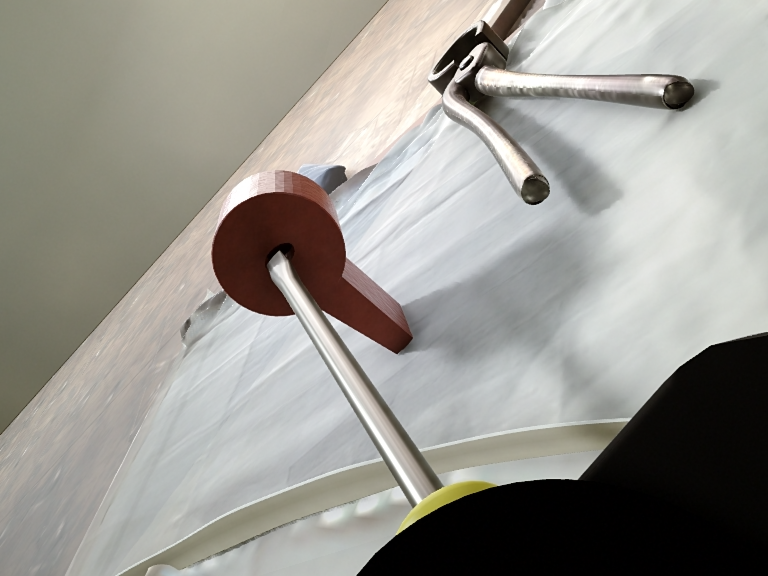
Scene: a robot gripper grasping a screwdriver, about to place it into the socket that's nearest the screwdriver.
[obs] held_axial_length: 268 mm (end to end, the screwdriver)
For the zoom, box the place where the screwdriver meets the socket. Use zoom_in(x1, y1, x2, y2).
zoom_in(230, 210, 330, 310)
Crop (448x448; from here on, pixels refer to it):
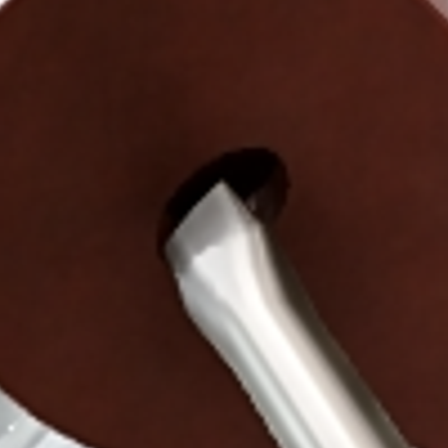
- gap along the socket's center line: 2 mm
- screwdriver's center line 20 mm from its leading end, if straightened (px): (193, 309)
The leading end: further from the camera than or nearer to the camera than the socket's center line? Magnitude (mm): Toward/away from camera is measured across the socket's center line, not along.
0 mm
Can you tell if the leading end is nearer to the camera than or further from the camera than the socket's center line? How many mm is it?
0 mm
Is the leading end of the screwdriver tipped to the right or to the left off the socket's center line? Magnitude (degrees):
12° left
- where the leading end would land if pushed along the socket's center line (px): (194, 209)
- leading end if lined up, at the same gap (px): (222, 218)
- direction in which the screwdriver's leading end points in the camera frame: [-0.35, -0.36, 0.86]
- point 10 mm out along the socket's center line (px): (222, 255)
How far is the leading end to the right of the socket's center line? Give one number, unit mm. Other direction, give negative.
-2
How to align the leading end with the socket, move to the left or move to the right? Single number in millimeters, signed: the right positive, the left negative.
2
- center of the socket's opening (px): (222, 211)
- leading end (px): (194, 217)
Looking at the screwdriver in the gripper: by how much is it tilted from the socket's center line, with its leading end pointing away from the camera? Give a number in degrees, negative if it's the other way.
2
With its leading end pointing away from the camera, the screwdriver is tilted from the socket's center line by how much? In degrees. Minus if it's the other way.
2
